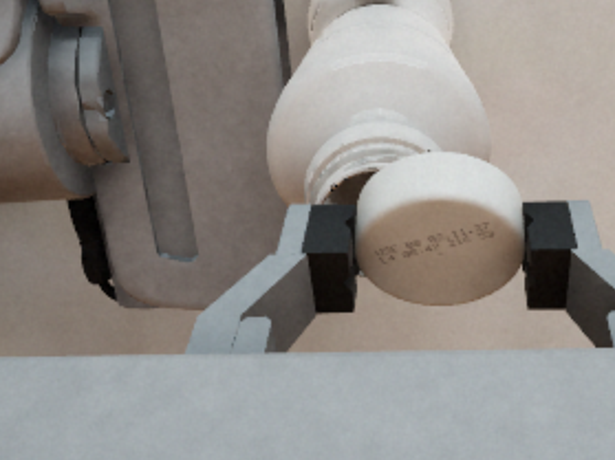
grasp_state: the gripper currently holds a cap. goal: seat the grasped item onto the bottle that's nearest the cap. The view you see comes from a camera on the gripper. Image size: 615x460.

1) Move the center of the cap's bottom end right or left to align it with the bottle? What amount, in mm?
Left, 14.6 mm

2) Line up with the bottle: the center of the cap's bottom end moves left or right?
Left

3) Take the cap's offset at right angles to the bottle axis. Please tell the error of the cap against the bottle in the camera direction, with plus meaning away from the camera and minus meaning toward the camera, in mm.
-8.4 mm

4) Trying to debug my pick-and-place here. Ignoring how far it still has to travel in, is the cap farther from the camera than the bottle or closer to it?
Closer

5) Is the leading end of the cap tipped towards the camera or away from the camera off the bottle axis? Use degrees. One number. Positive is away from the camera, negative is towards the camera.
-15

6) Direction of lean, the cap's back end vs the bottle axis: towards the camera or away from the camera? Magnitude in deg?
Away, 15°

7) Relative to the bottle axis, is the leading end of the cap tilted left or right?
Right

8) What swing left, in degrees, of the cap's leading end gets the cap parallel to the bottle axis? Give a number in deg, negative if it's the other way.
5

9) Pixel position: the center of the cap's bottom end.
(440, 212)

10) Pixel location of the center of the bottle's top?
(379, 224)

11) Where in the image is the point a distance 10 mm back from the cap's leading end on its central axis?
(440, 245)

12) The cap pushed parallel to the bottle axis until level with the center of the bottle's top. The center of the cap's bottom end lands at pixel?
(437, 190)

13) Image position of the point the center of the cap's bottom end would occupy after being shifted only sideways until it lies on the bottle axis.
(379, 247)
